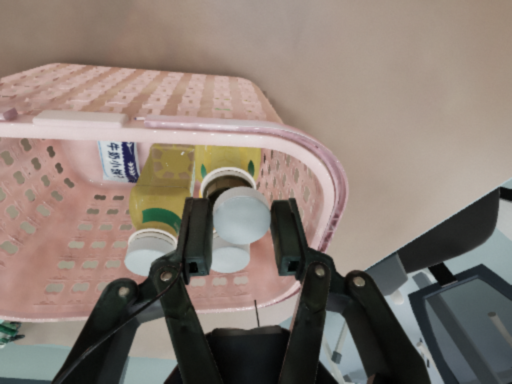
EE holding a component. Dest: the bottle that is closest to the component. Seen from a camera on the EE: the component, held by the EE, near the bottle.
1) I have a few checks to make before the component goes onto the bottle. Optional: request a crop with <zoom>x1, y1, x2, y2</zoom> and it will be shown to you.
<zoom>180, 150, 300, 270</zoom>
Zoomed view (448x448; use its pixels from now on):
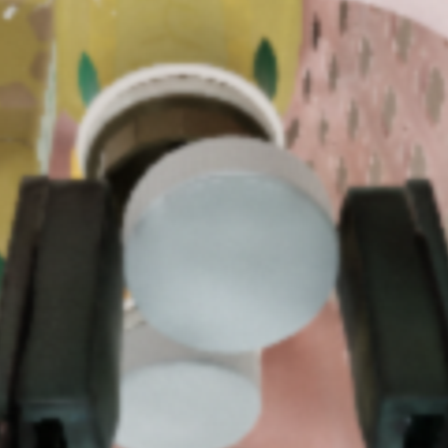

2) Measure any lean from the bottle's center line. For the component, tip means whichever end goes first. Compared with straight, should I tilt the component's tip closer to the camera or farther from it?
Closer to the camera.
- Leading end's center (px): (229, 230)
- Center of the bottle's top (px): (184, 202)
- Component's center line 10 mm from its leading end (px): (232, 260)
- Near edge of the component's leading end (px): (224, 135)
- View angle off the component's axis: 32°
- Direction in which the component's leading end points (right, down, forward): [-0.10, -0.45, 0.89]
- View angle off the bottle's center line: 42°
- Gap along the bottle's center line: 9 mm
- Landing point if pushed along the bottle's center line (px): (226, 199)
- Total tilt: 13°
